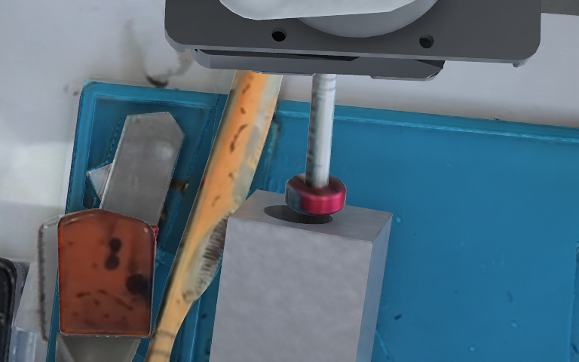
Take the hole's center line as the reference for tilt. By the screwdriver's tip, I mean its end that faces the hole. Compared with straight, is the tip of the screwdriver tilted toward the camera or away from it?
The tip is tilted 12.7° away from the camera.

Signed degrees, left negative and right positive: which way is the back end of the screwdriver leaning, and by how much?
-3.1°

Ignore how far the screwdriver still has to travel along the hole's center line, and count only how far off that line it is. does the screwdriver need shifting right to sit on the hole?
no

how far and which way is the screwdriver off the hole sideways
4.8 mm right
